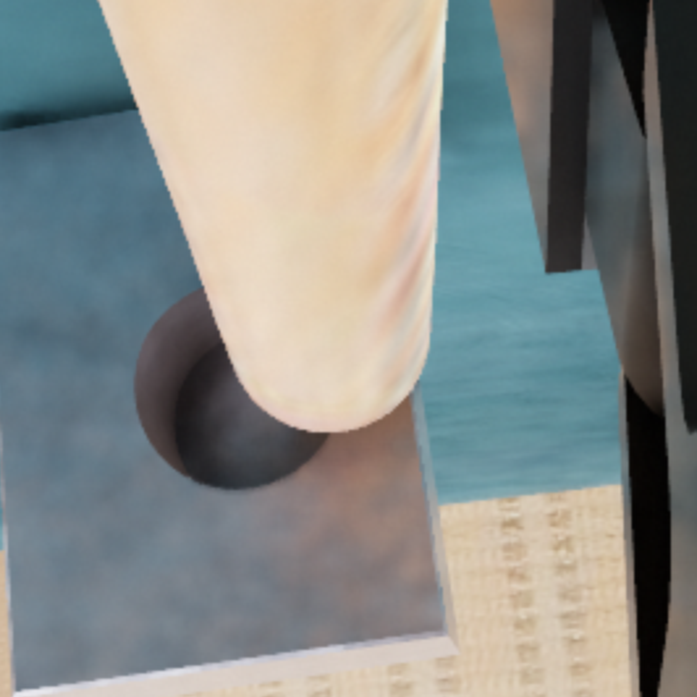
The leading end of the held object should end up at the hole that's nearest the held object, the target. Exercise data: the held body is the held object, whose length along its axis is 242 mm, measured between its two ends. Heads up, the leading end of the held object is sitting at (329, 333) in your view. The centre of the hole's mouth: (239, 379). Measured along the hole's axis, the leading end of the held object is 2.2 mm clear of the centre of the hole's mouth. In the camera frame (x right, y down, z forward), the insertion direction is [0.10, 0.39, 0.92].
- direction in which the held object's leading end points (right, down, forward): [0.04, 0.41, 0.91]
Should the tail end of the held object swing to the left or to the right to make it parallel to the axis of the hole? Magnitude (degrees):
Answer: left, 4°
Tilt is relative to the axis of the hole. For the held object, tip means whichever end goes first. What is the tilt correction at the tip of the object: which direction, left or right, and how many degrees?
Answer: Right, 4°
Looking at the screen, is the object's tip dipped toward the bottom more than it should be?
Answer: Yes
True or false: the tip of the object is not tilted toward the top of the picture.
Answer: True
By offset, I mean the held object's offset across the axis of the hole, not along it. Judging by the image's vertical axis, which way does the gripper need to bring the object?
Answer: Down
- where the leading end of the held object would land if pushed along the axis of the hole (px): (331, 337)
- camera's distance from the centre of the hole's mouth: 23.6 cm
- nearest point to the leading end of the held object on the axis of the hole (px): (236, 376)
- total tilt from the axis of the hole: 4°
